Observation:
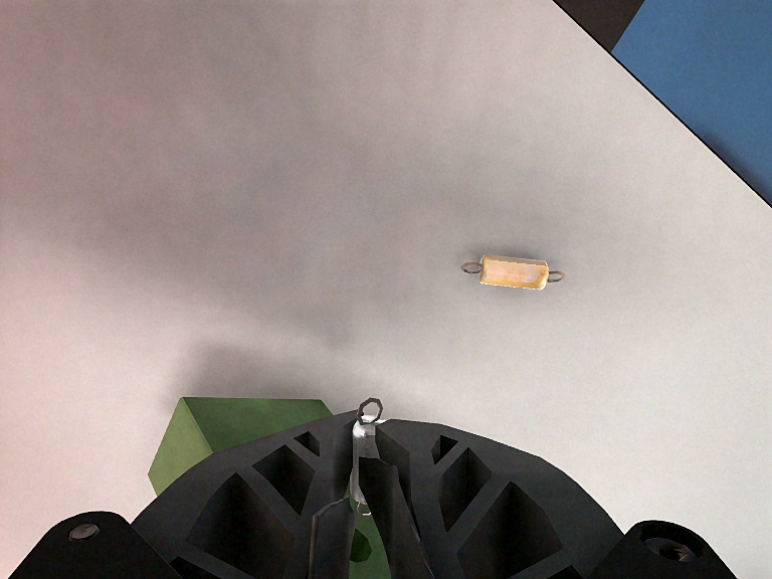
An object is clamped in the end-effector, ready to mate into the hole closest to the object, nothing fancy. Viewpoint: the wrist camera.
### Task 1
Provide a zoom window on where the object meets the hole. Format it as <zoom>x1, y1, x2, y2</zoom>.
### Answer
<zoom>270, 319, 530, 579</zoom>
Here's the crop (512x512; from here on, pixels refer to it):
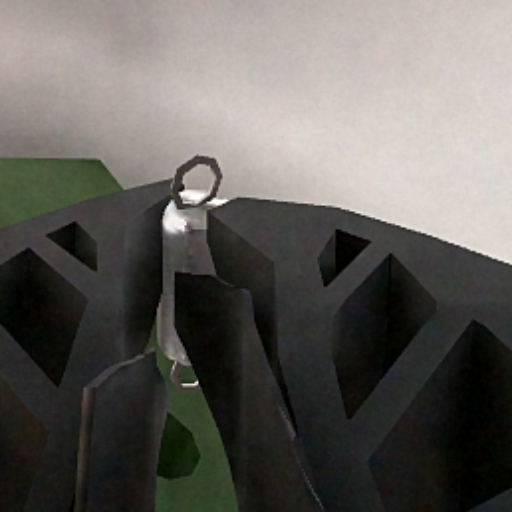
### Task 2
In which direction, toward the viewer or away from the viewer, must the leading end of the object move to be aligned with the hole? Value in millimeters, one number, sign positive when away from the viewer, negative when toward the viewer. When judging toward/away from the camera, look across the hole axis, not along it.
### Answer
-4.3
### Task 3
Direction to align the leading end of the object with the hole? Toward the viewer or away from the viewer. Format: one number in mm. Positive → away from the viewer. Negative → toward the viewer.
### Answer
-4.3
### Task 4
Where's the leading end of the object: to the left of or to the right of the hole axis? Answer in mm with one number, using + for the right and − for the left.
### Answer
1.1
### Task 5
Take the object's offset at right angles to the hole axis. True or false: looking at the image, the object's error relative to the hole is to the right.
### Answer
True
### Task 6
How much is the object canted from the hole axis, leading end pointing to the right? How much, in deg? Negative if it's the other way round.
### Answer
24
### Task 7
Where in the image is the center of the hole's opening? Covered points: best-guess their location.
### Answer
(155, 439)
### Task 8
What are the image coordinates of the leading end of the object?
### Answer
(195, 392)
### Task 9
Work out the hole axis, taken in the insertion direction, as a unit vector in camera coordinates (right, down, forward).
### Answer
[-0.43, 0.86, 0.27]
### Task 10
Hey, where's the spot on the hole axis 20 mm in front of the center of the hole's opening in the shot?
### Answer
(244, 281)
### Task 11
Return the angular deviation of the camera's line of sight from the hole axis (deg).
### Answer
53
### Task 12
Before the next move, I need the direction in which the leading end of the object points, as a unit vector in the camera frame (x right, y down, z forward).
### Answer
[-0.01, 0.96, 0.28]
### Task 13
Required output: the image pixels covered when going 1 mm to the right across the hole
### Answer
10.3
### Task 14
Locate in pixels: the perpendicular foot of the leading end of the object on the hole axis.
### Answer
(172, 409)
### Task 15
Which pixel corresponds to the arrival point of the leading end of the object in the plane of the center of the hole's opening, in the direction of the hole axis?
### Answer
(178, 422)
